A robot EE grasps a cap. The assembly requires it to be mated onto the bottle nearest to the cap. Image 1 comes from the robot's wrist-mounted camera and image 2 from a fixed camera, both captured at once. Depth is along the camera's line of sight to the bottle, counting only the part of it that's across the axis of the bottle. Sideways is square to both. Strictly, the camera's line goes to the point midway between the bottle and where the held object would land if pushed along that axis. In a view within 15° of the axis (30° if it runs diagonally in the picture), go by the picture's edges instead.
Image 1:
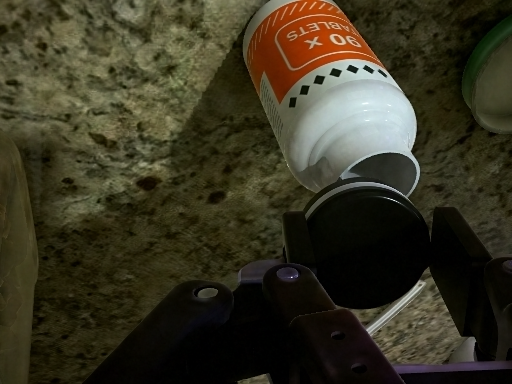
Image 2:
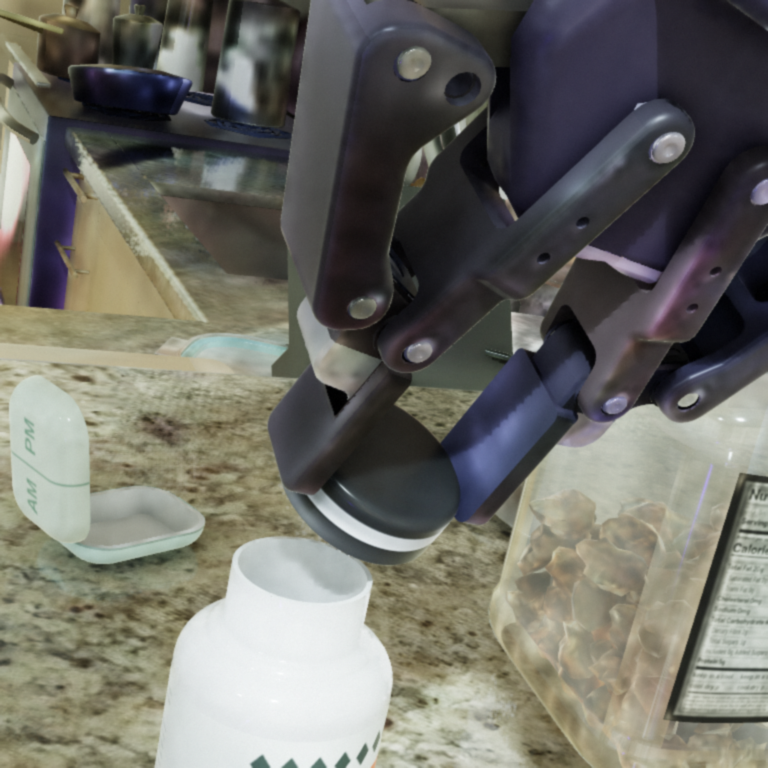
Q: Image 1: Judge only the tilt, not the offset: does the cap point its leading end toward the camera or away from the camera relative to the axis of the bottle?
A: away
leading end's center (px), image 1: (356, 235)
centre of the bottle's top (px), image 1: (376, 185)
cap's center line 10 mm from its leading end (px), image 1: (363, 248)
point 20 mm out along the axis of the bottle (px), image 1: (400, 227)
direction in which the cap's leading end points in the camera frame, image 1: [-0.03, -0.32, 0.95]
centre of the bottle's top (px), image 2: (302, 569)
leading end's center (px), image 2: (355, 494)
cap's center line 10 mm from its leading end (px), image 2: (378, 466)
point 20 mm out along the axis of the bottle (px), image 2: (318, 488)
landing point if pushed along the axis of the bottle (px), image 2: (343, 556)
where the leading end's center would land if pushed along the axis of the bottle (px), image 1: (340, 201)
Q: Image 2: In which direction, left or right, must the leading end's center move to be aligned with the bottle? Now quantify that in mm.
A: 8.4 mm left
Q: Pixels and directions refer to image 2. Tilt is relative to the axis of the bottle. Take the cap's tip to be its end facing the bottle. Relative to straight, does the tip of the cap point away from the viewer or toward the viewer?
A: away
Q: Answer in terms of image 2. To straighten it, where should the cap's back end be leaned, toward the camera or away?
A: It should be leaned away from the camera.
